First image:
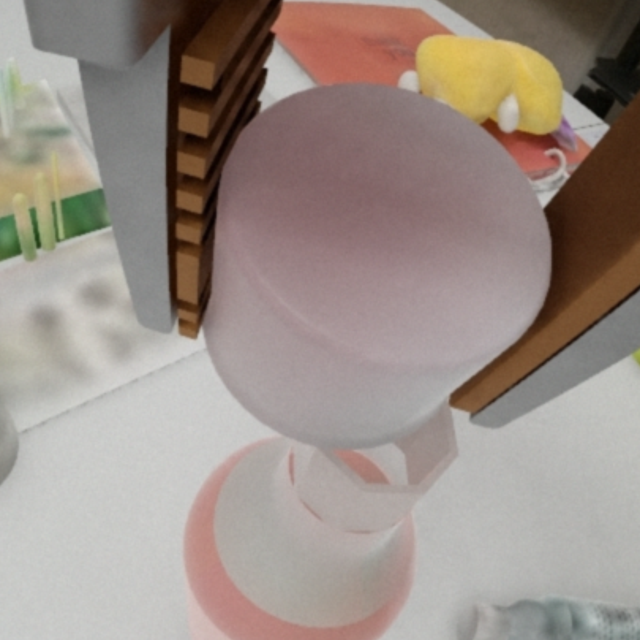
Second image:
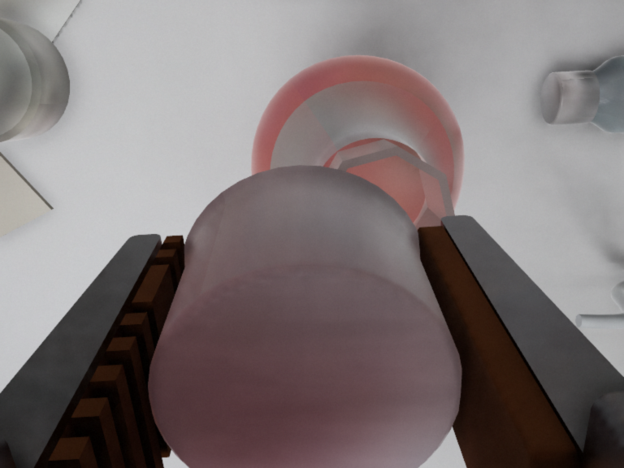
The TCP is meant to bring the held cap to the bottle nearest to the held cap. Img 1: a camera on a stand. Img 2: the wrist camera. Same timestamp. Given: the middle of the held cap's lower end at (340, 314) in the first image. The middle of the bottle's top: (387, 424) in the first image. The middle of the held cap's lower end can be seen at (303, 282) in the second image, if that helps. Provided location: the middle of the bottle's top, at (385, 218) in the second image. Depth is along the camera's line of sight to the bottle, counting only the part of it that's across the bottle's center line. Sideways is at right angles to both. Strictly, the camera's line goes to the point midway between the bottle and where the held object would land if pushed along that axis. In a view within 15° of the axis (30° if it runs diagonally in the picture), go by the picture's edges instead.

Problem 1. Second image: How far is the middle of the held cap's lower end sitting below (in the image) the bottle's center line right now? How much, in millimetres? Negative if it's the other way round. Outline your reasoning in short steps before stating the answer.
Leading end at (303, 282), bottle at (385, 218)
Gap along the axis ≈ 24.5 mm
Pushed straight on, it lands at (306, 237)
Its miss has a component of 19.4 px toward the bottom of the picture
Scale that way ≈ 5.74 px/mm
Offset = 19.4 / 5.74 = 3.4 mm
So: 3.4
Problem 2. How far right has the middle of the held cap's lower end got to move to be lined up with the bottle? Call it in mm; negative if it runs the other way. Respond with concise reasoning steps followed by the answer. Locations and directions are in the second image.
Leading end at (303, 282), bottle at (385, 218)
Gap along the axis ≈ 24.5 mm
Pushed straight on, it lands at (306, 237)
Its miss has a component of 79.2 px left
Scale that way ≈ 5.88 px/mm
Offset = 79.2 / 5.88 = 13.5 mm
So: 13.5
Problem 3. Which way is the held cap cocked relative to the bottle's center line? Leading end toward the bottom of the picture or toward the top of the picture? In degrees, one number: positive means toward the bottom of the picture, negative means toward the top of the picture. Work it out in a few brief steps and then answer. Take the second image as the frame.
Leading end at (303, 282)
20 mm back along its center line: (306, 388)
If it were straight, that would be at (300, 347)
The difference has a component of 43.4 px toward the bottom of the picture
At about 9.64 px/mm, that's 43.4 / 9.64 = 4.5 mm
Its back end leans asin(4.5 / 20) = 13° that way, so its leading end points toward the top of the picture
So: -13
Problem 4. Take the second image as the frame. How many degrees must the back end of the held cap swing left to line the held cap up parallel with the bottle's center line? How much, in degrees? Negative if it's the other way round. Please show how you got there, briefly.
Leading end at (303, 282)
20 mm back along its center line: (306, 388)
If it were straight, that would be at (300, 347)
The difference has a component of 5.8 px right
At about 10.47 px/mm, that's 5.8 / 10.47 = 0.6 mm
Its back end leans asin(0.6 / 20) = 2° that way, so its leading end points left
So: 2
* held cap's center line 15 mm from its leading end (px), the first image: (376, 245)
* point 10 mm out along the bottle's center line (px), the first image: (410, 391)
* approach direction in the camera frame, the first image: [-0.30, 0.61, 0.74]
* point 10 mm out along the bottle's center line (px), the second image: (394, 231)
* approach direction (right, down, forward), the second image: [0.00, -0.23, 0.97]
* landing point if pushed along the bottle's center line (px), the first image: (299, 415)
